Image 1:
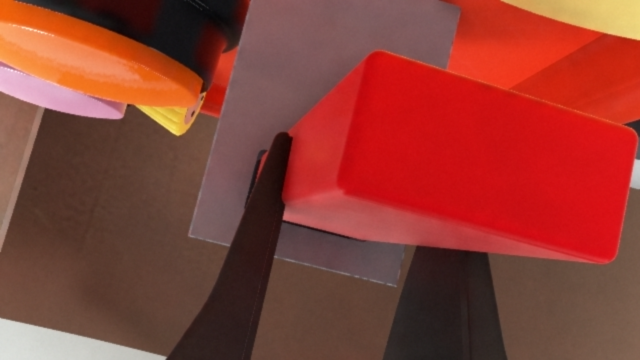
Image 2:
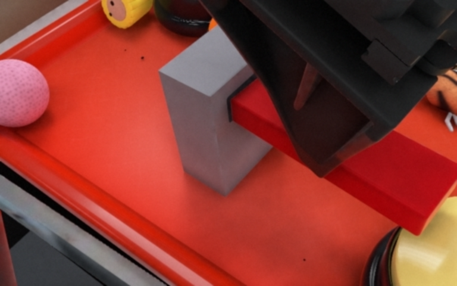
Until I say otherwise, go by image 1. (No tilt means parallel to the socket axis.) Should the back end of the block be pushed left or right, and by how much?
Left, 4.2°
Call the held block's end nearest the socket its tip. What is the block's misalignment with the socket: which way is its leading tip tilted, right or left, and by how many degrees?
Left, 4.2 degrees
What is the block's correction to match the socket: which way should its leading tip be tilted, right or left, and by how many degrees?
Right, 4.2 degrees
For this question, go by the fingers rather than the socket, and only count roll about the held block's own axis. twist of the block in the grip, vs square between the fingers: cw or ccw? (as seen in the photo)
cw
